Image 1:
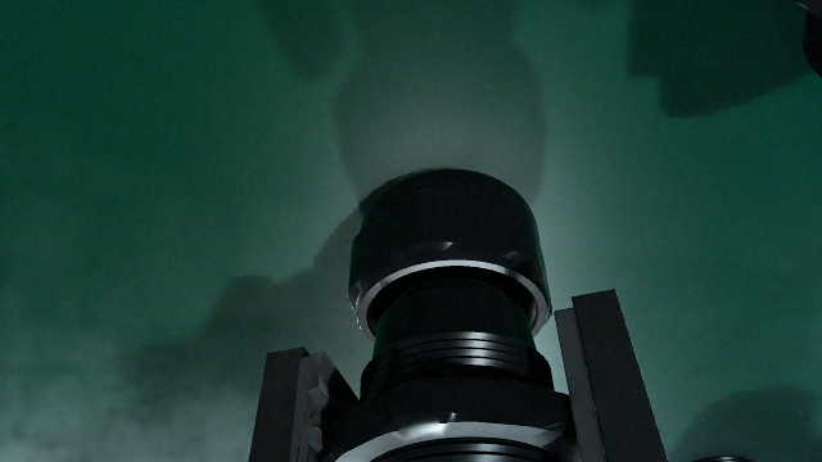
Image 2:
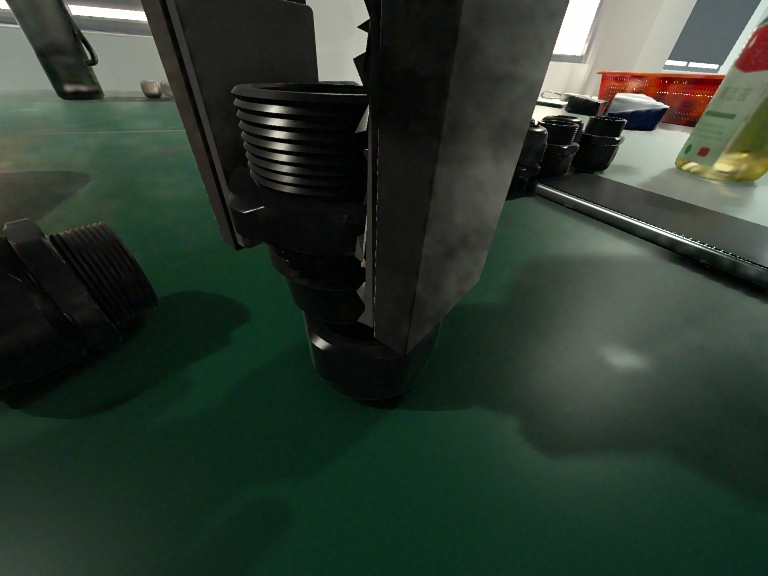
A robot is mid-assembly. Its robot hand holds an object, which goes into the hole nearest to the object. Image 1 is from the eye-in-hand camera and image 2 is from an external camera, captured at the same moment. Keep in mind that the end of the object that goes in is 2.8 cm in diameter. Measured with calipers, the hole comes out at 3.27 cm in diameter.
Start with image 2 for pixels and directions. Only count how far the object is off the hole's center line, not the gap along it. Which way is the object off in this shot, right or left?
It's off to the left.
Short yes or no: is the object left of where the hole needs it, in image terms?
Yes
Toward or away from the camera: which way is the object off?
Toward the camera
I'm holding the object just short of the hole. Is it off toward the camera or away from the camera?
It's off toward the camera.
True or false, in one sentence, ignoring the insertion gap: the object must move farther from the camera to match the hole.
True, it must move farther from the camera.
